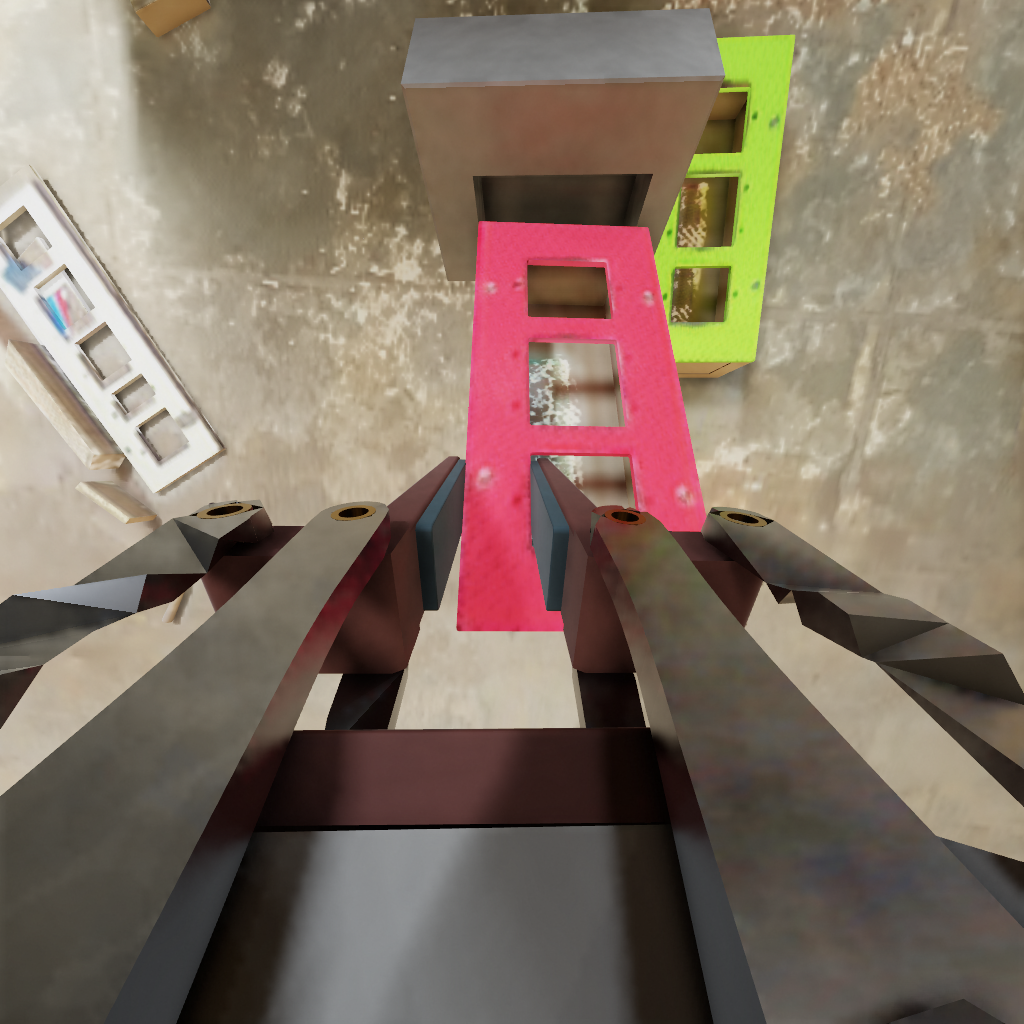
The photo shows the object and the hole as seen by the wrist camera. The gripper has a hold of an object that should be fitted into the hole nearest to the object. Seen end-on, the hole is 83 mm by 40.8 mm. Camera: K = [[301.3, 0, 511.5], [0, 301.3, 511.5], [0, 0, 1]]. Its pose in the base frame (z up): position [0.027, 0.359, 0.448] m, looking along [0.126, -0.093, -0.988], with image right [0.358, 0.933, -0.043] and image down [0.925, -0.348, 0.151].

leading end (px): (557,268)
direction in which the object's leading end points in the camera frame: [0.00, -0.95, 0.30]
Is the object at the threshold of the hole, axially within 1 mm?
no
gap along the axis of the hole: 18 mm
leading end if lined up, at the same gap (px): (556,251)
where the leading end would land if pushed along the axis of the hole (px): (557,243)
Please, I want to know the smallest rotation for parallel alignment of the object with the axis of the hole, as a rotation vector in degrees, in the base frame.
[2, 2, -2]
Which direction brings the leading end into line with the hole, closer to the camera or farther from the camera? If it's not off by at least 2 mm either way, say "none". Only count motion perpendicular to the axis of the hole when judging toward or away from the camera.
closer
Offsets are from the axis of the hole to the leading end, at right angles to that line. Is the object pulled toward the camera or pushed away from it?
pushed
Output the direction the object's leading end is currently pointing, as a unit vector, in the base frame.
[-0.84, 0.31, -0.44]
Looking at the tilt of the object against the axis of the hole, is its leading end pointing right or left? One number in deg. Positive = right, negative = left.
-2
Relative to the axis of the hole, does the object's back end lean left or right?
right
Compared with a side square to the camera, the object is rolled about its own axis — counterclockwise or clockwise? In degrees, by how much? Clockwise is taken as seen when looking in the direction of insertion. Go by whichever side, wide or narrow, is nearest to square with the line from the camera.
clockwise, 13°
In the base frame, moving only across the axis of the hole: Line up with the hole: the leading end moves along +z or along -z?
+z
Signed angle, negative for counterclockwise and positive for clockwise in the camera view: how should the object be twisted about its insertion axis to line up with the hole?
-3°
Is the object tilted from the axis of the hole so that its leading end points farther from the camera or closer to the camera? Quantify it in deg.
farther, 2°
